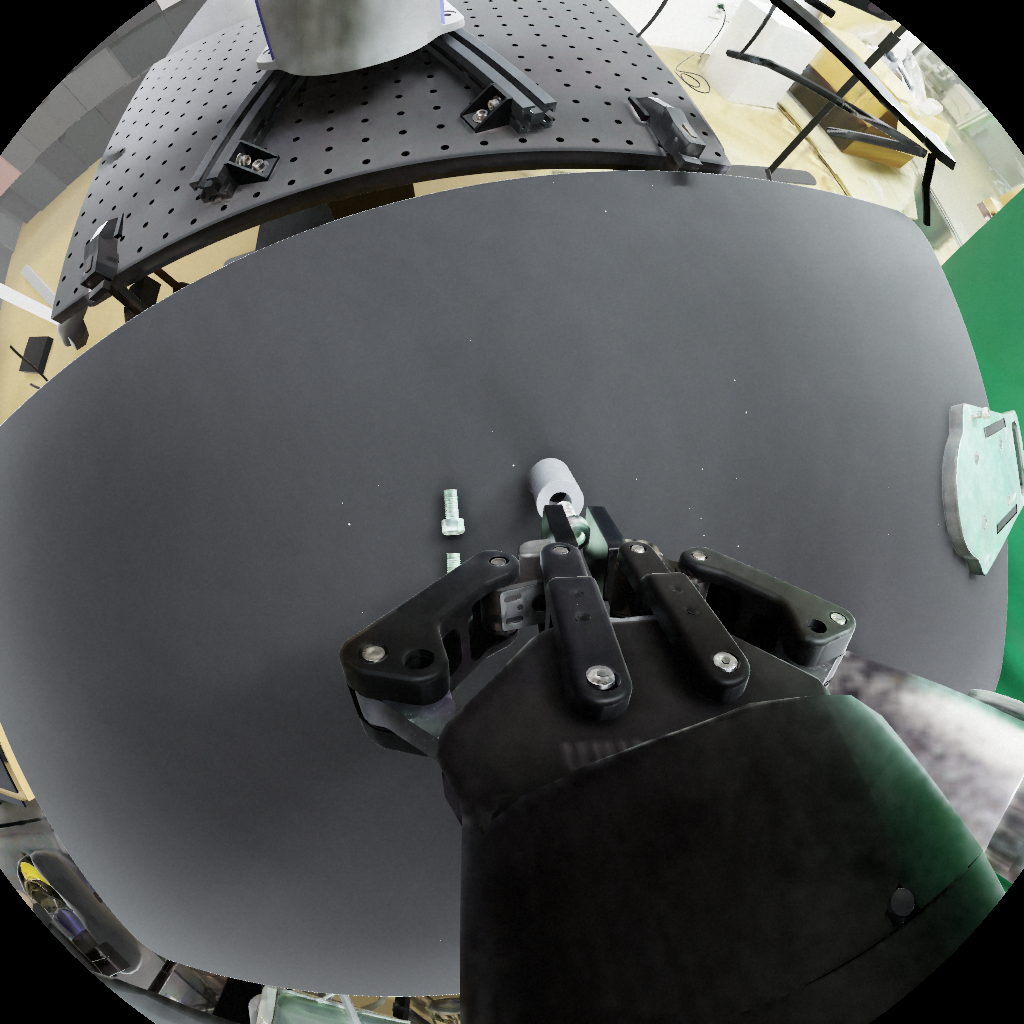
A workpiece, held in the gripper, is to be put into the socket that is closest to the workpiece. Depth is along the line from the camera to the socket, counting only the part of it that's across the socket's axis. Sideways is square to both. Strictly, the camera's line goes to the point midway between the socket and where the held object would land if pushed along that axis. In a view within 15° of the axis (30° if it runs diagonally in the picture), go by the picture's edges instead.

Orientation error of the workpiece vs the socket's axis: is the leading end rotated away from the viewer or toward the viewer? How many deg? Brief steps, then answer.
If it were straight, the workpiece would be seen about 24° from end-on
It's seen about 31° from end-on
Its rear end leans 31 - 24 = 7° away from the viewer, so its leading end points toward the viewer
Final answer: toward, 7°

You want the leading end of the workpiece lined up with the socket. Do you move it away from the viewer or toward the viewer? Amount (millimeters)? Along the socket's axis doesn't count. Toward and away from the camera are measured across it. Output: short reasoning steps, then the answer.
Leading end at [563, 508], socket at [560, 503]
Gap along the axis ≈ 12.9 mm
Pushed straight in, it lands at [559, 498]
Its miss has a component of 5.0 px toward the viewer
Scale that way ≈ 2.03 px/mm
Offset = 5.0 / 2.03 = 2.5 mm
Final answer: away, 2.5 mm
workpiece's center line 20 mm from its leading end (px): [574, 532]
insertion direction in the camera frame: [-0.05, -0.39, 0.92]
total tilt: 6°
